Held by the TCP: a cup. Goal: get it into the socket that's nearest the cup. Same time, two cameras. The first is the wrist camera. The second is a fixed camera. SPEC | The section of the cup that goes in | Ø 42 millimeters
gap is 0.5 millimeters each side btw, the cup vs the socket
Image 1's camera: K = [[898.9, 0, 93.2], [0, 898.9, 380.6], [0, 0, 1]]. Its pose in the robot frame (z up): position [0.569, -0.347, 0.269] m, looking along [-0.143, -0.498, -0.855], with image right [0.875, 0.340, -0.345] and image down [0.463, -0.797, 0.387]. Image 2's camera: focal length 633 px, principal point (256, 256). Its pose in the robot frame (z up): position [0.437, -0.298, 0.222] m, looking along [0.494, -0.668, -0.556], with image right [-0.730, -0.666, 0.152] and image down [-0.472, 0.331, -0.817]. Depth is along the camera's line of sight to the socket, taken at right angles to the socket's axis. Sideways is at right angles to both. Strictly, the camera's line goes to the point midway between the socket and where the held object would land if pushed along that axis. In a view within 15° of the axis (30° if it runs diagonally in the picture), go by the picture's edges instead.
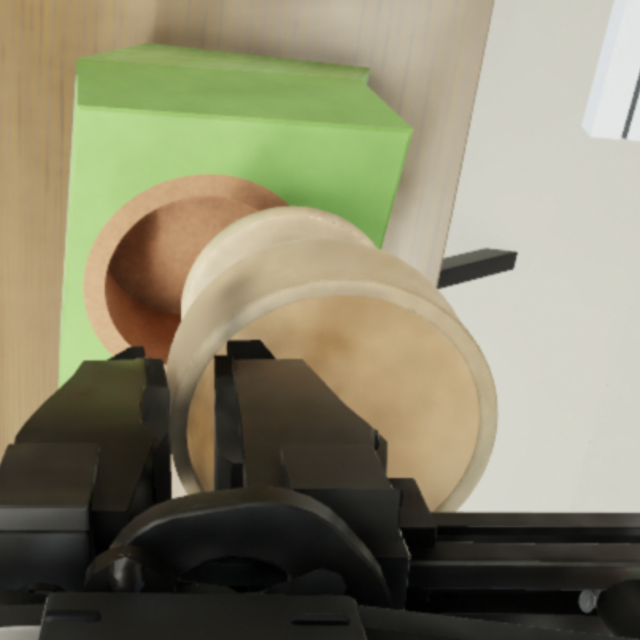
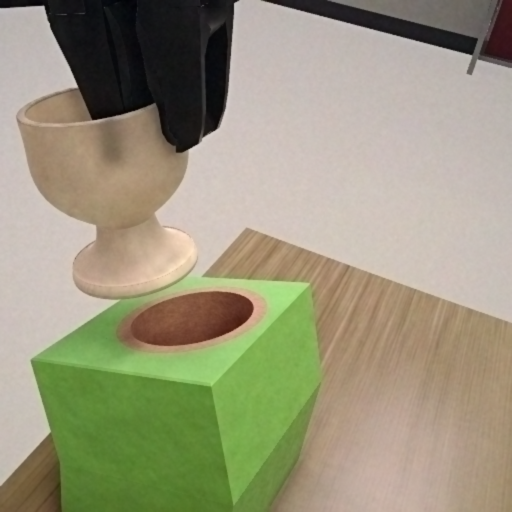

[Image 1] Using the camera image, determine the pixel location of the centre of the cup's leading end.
(285, 308)
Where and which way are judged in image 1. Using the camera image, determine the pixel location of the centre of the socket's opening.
(200, 287)
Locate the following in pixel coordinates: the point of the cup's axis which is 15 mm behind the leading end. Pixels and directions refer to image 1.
(294, 334)
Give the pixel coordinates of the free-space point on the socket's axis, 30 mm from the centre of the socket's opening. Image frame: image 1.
(217, 355)
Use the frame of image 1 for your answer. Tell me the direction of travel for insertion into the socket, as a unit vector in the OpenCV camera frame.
[-0.02, -0.53, 0.84]
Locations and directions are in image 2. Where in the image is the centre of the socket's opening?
(192, 316)
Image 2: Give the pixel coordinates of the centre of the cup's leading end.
(136, 265)
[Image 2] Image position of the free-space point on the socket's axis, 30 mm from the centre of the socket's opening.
(176, 234)
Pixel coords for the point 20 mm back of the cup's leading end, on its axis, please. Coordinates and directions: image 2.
(124, 211)
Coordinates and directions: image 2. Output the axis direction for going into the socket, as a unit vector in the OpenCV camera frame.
[0.14, 0.94, 0.32]
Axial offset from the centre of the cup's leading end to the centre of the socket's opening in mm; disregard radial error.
21.0 mm
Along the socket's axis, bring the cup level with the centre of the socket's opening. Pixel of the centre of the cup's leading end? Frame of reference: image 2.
(148, 321)
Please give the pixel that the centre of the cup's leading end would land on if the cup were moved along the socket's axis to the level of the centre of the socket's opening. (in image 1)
(266, 264)
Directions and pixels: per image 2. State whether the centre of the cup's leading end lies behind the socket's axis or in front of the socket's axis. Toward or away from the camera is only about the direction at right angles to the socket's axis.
behind
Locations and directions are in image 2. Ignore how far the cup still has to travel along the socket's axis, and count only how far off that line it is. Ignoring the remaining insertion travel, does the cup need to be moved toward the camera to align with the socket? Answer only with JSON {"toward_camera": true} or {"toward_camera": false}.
{"toward_camera": true}
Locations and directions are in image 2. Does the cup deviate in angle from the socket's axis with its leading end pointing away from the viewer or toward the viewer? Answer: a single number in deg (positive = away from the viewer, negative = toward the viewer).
10
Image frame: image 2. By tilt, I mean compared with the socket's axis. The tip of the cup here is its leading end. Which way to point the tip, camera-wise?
Toward the camera.
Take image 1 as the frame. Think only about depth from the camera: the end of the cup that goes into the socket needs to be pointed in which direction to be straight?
Toward the camera
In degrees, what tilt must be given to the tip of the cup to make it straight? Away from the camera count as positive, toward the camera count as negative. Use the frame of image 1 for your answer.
-10°
